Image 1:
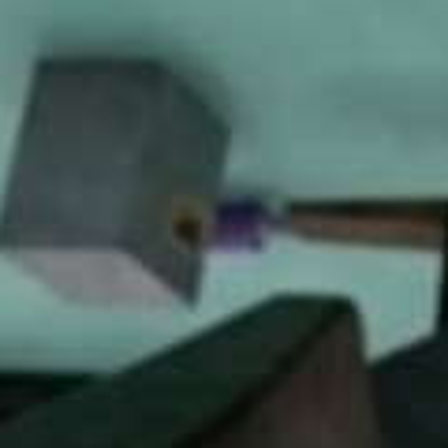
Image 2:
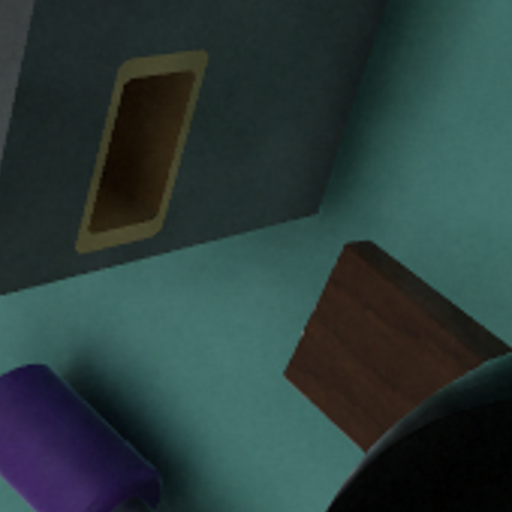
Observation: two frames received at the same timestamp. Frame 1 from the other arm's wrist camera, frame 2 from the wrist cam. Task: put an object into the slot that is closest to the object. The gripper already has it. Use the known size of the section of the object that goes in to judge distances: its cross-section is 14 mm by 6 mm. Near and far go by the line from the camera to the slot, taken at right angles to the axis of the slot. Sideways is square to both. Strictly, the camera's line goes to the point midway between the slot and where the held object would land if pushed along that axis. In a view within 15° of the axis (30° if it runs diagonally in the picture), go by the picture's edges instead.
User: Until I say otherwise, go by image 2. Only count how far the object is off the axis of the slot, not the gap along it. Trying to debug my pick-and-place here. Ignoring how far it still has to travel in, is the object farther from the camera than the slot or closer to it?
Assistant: Farther
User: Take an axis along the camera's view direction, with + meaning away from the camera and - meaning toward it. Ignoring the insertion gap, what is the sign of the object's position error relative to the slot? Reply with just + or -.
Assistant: +
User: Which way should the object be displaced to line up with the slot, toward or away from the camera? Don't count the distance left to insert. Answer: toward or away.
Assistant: toward
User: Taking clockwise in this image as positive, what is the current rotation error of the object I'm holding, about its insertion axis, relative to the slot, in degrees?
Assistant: +9°
